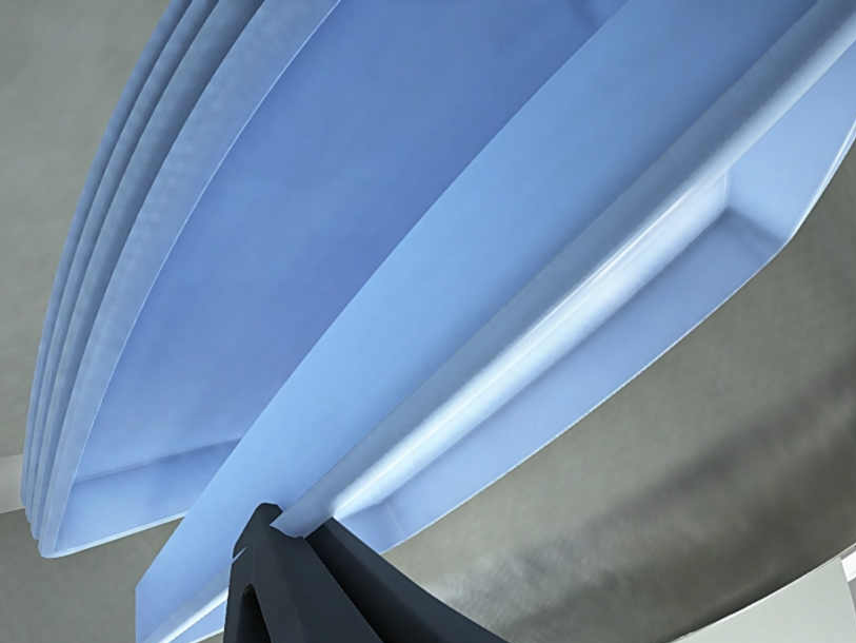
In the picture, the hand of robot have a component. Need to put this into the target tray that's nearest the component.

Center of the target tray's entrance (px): [369, 361]
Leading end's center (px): [447, 389]
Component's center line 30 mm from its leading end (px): [494, 461]
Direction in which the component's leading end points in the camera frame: [-0.50, -0.81, 0.30]
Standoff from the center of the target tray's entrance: 21.6 mm
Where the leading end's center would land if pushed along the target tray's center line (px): [416, 339]
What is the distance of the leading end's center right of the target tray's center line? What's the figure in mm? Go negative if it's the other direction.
+18.4
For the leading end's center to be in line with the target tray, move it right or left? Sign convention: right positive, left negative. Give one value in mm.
-18.4
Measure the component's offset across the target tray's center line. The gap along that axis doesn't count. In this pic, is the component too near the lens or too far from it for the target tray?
Too far
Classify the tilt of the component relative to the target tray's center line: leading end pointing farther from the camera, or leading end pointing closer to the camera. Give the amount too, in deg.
Farther, 5.4°
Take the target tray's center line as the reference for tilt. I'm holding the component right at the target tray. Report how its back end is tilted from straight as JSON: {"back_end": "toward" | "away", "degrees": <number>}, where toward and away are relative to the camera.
{"back_end": "toward", "degrees": 5.4}
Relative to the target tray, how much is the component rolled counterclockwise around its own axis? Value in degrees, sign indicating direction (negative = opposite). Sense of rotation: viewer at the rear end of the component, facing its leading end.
-0.6
